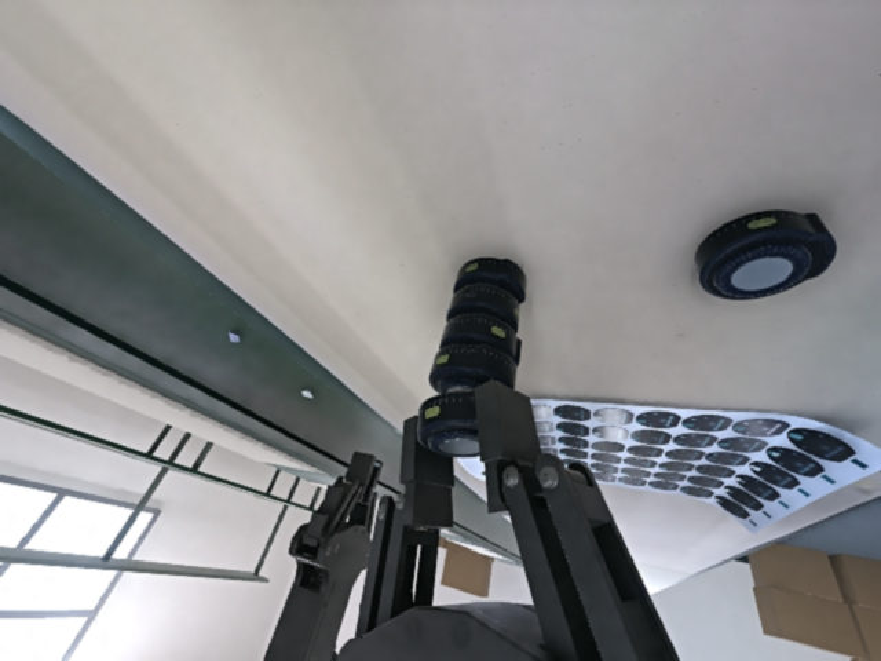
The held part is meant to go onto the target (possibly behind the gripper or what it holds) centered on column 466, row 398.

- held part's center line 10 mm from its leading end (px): [464, 440]
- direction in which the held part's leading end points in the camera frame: [0.03, -0.78, 0.62]
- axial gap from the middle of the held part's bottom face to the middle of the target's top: 5.1 mm
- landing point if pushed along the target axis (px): [467, 397]

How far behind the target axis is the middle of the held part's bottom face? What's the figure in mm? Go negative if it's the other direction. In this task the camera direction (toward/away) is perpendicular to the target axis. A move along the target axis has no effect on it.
-1.6

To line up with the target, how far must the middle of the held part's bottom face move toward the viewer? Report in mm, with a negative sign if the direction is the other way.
-1.6

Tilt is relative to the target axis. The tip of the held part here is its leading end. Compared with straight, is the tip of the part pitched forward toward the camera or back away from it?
The tip is pitched back away from the camera.

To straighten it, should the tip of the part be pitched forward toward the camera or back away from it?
The tip should be pitched forward toward the camera.
